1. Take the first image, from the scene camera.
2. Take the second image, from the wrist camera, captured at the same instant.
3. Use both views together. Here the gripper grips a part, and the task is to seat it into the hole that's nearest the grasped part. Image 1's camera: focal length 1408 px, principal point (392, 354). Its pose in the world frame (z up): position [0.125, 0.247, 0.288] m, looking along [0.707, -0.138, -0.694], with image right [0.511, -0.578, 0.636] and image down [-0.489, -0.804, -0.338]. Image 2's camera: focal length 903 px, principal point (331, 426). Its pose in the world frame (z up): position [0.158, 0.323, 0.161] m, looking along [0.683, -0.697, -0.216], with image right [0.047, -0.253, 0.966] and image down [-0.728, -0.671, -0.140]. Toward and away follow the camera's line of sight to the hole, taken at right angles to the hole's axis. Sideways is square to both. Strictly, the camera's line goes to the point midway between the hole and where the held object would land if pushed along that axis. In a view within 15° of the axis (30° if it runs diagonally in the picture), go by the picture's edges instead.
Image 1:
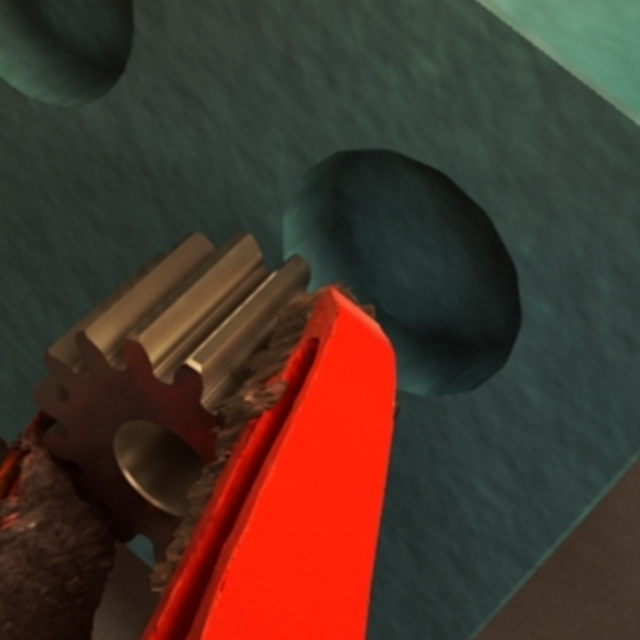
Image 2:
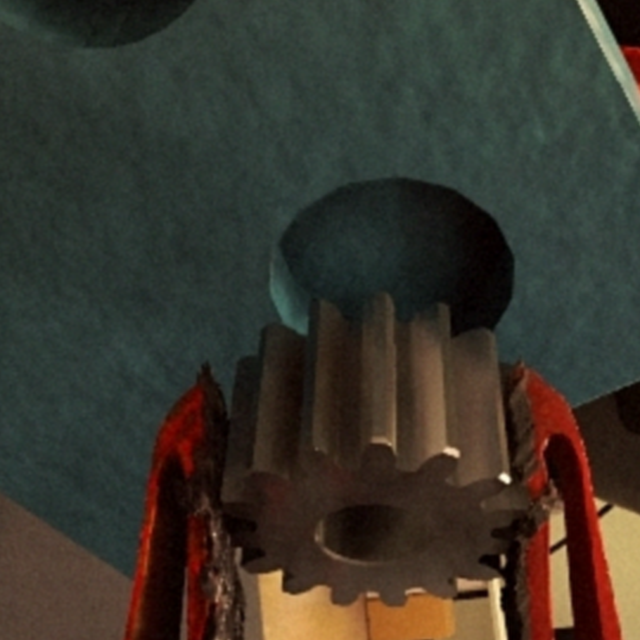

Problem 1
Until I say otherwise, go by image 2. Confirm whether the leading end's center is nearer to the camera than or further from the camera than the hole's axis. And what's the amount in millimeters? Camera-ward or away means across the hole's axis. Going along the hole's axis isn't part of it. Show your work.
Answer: Image 2: leading end at (374, 393), hole at (391, 285)
Image 1: leading end at (267, 359), hole at (396, 277)
Let g be the gap along the axis, d the offset away from image 2's camera, and s the offset to the right in image 2
s ≈ -2.6 mm
In image 2 it looks 16.1 mm out along the axis: 0.61 g + 0.79 d + 0.01 s = 16.1
In image 1 it looks -3.4 mm across the axis (down is positive): 0.93 d + 0.36 s = -3.4
Solving: g = 29.9 mm, d = -2.6 mm
Answer: Nearer, 2.6 mm
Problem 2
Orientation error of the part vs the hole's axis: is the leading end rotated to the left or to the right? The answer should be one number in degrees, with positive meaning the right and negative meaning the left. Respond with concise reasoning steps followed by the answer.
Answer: Leading end at (374, 393)
20 mm back along its center line: (373, 503)
If it were straight, that would be at (371, 496)
The difference has a component of 1.6 px to the right
At about 7.3 px/mm, that's 1.6 / 7.3 = 0.2 mm
Its tail end leans asin(0.2 / 20) = 1° that way, so its leading end points to the left
Answer: -1
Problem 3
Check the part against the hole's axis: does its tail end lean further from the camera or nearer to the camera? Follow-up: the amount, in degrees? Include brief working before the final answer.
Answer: If it were straight, the part would be seen about 45° from end-on
It's seen about 50° from end-on
Its tail end leans 50 - 45 = 5° further from the camera, so its leading end points nearer to the camera
Answer: Further, 5°
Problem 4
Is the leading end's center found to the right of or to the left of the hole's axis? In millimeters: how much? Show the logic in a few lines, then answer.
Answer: Leading end at (374, 393), hole at (391, 285)
Gap along the axis ≈ 29.8 mm
Pushed straight in, it lands at (376, 272)
Its miss has a component of 14.6 px to the left
Scale that way ≈ 5.72 px/mm
Offset = 14.6 / 5.72 = 2.6 mm
Answer: Left, 2.6 mm
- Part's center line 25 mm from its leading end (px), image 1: (165, 468)
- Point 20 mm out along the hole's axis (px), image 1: (326, 339)
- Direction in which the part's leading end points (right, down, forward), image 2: [0.03, -0.78, 0.62]
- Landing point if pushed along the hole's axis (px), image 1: (377, 265)
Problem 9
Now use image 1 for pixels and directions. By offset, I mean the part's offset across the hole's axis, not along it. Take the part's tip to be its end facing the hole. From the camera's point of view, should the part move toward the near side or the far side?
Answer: Toward the near side.
